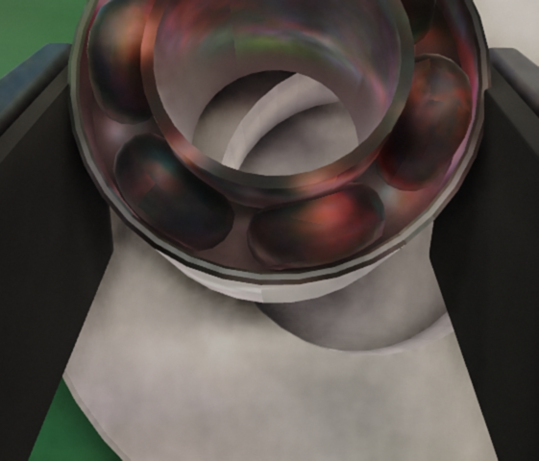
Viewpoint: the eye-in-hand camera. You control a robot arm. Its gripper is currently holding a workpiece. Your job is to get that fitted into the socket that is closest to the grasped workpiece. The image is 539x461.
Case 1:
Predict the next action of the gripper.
Move the workpiece 13.9 mm to the right and 7.2 mm toward the bottom of the picture. Then slide it straight in.
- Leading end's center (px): [274, 152]
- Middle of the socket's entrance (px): [366, 201]
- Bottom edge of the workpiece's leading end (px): [275, 303]
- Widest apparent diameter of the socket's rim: 307 px
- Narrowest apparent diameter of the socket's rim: 296 px
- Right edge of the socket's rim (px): [521, 200]
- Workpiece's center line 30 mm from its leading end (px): [275, 80]
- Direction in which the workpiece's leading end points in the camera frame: [0.05, 0.16, 0.99]
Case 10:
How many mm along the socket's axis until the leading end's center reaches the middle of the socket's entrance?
Hard to tell when looking along the axis: about 0 to 7 mm. A side view would settle it.
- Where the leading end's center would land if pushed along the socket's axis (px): [274, 156]
